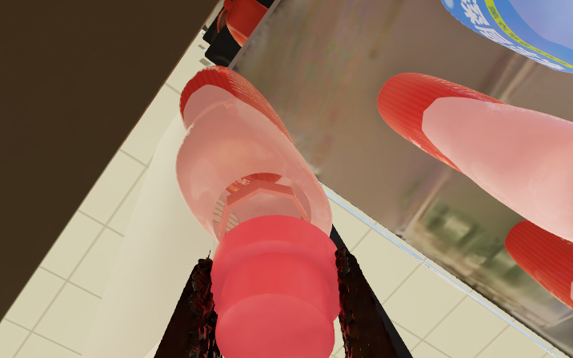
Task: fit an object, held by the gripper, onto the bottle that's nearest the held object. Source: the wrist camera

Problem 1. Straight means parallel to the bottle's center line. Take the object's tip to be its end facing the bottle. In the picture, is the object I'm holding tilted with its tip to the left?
No
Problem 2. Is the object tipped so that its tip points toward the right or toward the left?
Its tip points toward the right.
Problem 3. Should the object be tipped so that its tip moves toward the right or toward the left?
Its tip should move toward the left.
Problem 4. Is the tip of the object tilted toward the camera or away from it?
toward
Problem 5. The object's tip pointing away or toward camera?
toward
